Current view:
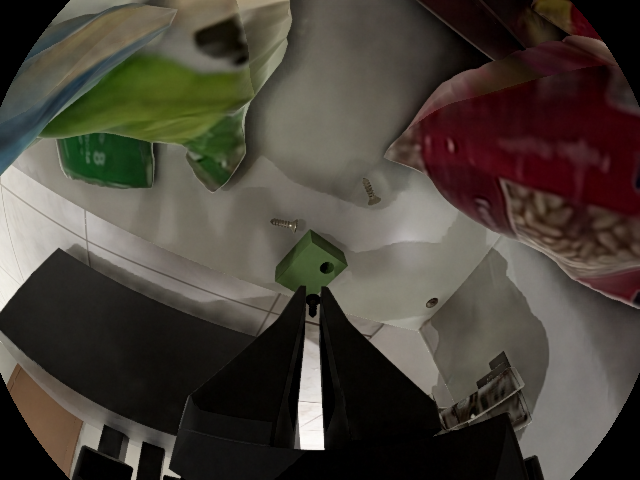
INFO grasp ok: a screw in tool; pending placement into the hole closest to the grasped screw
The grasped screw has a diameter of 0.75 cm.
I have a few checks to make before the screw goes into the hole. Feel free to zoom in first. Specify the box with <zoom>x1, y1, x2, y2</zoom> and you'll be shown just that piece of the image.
<zoom>260, 240, 360, 340</zoom>
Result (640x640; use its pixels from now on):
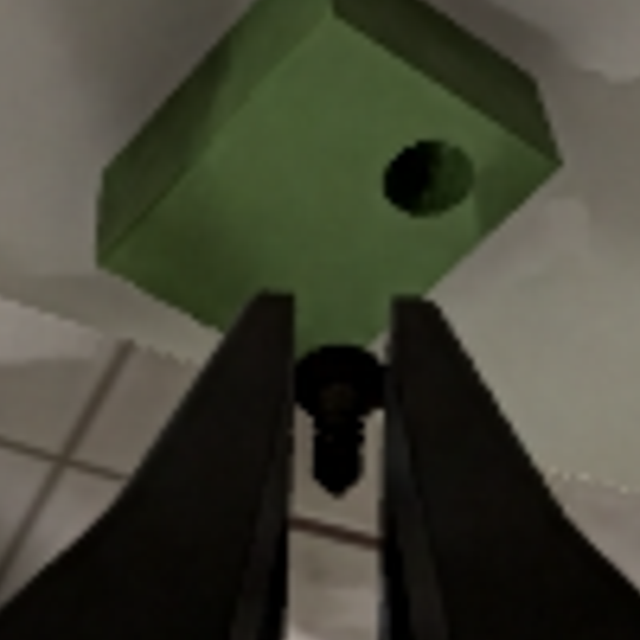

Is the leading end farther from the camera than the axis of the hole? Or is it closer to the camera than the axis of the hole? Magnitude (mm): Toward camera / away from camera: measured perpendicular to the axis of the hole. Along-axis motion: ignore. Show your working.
Leading end at [340, 379], hole at [428, 179]
Gap along the axis ≈ 24.9 mm
Pushed straight in, it lands at [317, 180]
Its miss has a component of 16.5 px closer to the camera
Scale that way ≈ 8.86 px/mm
Offset = 16.5 / 8.86 = 1.9 mm
Final answer: closer, 1.9 mm

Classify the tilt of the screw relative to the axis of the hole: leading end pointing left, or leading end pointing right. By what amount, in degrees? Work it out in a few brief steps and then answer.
Leading end at [340, 379]
10 mm back along its center line: [337, 470]
If it were straight, that would be at [351, 477]
The difference has a component of 13.0 px left
At about 14.14 px/mm, that's 13.0 / 14.14 = 0.9 mm
Its rear end leans asin(0.9 / 10) = 5° that way, so its leading end points right
Final answer: right, 5°

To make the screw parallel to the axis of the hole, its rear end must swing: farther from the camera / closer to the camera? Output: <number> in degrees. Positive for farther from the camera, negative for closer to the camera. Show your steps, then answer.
Leading end at [340, 379]
10 mm back along its center line: [337, 470]
If it were straight, that would be at [351, 477]
The difference has a component of 7.8 px closer to the camera
At about 9.22 px/mm, that's 7.8 / 9.22 = 0.8 mm
Its rear end leans asin(0.8 / 10) = 5° that way, so its leading end points farther from the camera
Final answer: +5
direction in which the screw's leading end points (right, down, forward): [0.00, -0.45, 0.89]
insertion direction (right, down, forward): [-0.10, -0.51, 0.85]
